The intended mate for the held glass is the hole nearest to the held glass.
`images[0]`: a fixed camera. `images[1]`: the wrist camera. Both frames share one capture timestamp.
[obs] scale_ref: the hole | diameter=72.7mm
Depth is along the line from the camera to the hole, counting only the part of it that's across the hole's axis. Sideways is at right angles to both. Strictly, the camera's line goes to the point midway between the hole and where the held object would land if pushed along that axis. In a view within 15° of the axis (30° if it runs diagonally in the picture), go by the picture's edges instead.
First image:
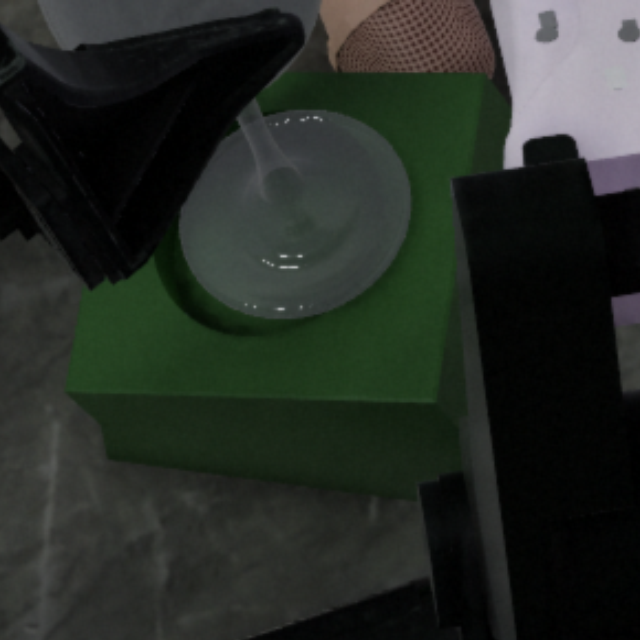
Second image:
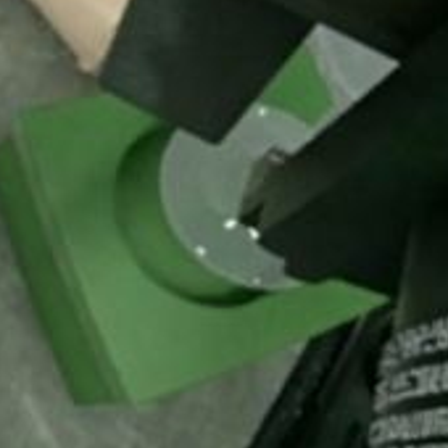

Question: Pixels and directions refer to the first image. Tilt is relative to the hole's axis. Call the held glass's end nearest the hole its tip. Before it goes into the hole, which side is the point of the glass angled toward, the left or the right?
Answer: It's angled toward the left.
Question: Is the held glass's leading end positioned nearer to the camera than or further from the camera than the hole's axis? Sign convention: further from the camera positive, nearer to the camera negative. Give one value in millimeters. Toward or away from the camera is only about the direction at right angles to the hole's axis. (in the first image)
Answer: -10.1
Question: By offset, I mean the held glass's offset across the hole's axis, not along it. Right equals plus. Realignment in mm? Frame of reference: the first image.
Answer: -7.5 mm
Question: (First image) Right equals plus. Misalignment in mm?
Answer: 7.5 mm
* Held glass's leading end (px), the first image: [296, 217]
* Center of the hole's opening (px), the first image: [267, 222]
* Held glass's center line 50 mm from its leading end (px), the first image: [257, 133]
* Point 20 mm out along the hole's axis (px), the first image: [244, 196]
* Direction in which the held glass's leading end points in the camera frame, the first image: [0.17, 0.45, 0.88]
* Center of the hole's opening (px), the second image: [216, 206]
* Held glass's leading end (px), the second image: [257, 195]
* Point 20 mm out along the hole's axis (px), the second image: [233, 195]
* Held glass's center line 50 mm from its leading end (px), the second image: [317, 139]
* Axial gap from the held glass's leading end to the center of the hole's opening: 8.2 mm
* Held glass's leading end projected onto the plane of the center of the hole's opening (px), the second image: [250, 199]
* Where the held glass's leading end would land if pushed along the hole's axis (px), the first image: [306, 227]
